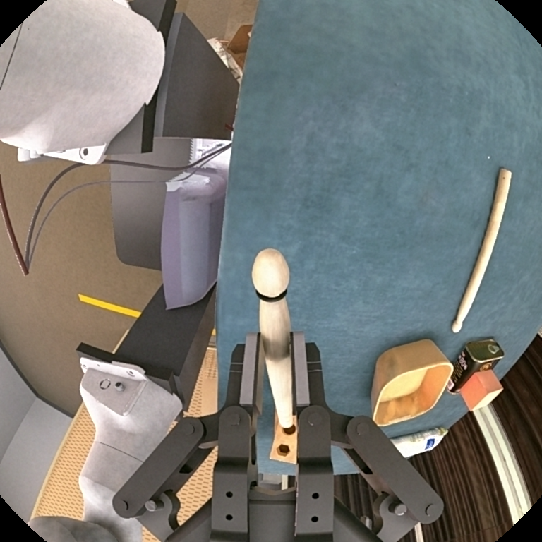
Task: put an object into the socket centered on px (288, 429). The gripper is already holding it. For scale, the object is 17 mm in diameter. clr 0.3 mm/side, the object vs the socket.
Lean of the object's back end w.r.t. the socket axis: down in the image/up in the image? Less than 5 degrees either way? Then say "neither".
up

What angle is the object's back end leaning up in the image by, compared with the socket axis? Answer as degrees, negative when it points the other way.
13

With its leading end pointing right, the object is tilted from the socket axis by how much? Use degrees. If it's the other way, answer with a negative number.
-1

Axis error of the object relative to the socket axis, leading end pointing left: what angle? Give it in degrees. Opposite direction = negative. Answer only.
1

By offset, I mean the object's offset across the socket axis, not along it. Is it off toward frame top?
Yes

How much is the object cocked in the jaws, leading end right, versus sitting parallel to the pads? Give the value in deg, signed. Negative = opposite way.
1
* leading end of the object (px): (286, 420)
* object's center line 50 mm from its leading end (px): (284, 409)
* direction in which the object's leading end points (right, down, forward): [0.08, 0.75, 0.65]
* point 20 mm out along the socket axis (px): (287, 429)
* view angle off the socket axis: 3 degrees

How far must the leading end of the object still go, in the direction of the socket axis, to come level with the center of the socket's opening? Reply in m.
Unclear from nearly end-on: probably 0.0090 to 0.0410 m. A side view would help.
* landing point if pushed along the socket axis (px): (287, 421)
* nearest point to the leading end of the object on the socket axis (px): (287, 429)
